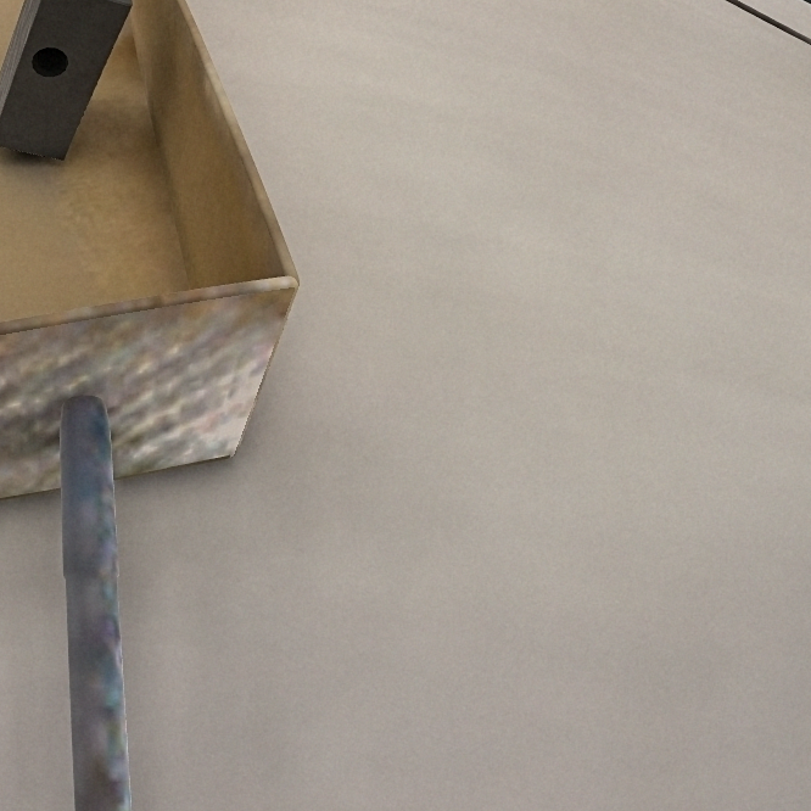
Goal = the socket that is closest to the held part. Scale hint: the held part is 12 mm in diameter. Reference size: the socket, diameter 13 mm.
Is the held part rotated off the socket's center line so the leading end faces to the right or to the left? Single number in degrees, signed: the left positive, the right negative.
0

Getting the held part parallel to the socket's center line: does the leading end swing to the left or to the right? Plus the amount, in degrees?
0°

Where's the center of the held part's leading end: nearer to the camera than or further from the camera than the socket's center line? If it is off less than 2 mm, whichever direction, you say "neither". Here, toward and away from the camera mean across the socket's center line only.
further

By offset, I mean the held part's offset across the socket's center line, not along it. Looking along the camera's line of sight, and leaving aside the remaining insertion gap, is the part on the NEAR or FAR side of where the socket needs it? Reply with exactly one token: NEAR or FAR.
FAR

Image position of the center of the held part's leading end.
(83, 403)

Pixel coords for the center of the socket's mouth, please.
(49, 62)

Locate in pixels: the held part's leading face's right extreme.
(106, 403)

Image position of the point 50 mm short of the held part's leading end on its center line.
(92, 605)

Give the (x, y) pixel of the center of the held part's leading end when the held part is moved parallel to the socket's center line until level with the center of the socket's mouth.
(71, 71)

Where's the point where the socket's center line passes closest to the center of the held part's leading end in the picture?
(51, 395)
